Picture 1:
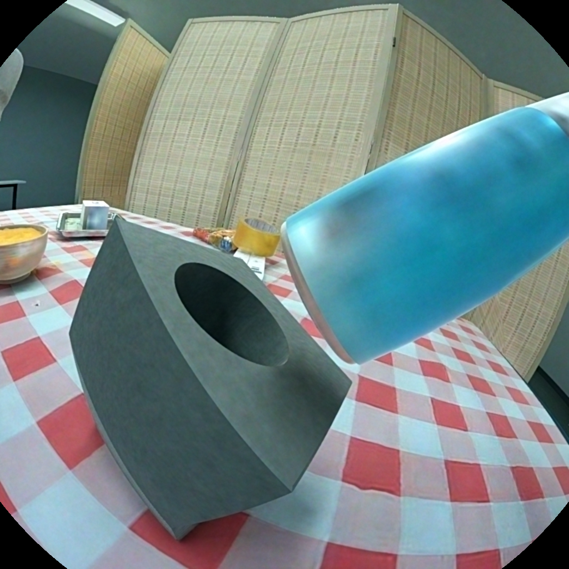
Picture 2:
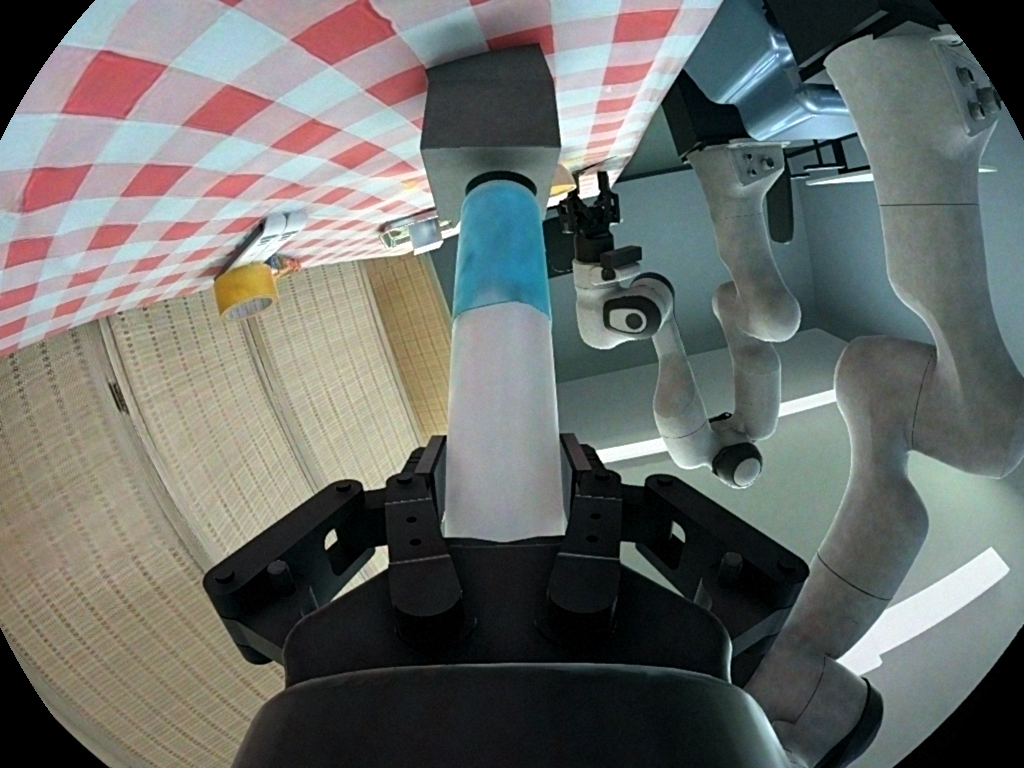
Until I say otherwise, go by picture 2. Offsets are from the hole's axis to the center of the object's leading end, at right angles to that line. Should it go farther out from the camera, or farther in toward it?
Farther out from the camera, 16 mm.

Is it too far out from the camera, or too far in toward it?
Too far in toward the camera, 16 mm.

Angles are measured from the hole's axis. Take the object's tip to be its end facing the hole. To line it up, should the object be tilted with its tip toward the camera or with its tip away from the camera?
Tilt it 19.6° with its tip toward the camera.
